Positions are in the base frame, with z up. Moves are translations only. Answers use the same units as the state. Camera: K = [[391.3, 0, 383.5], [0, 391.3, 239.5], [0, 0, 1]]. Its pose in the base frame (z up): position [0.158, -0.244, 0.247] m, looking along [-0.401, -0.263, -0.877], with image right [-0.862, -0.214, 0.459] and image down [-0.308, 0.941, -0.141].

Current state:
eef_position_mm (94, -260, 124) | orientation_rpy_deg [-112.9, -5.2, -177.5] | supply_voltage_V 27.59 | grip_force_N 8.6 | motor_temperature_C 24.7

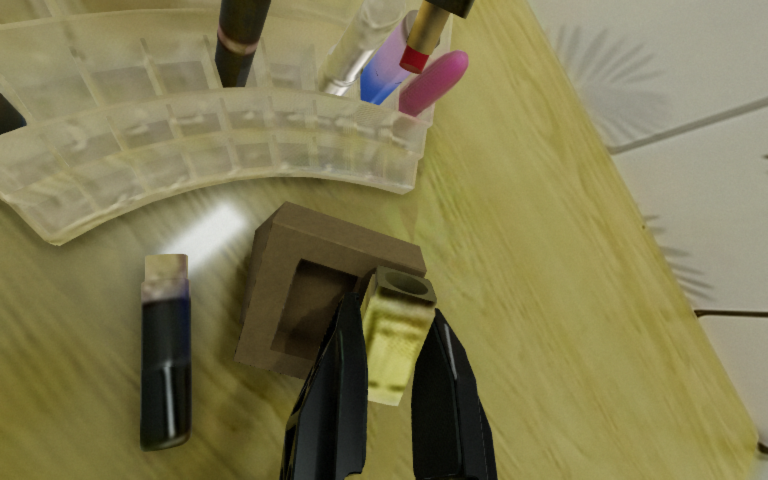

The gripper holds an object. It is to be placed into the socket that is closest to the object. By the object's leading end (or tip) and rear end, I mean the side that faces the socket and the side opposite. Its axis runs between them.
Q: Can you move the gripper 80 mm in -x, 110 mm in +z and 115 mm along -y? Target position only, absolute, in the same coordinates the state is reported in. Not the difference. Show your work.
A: Now at (94, -260, 124)
Move by (-80, -115, 110)
x: 94 - 80 = 14
y: -260 - 115 = -375
z: 124 + 110 = 234
Answer: (14, -375, 234)
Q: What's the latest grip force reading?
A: 8.6 N
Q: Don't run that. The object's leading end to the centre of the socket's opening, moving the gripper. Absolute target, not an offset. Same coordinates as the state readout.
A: (116, -256, 109)
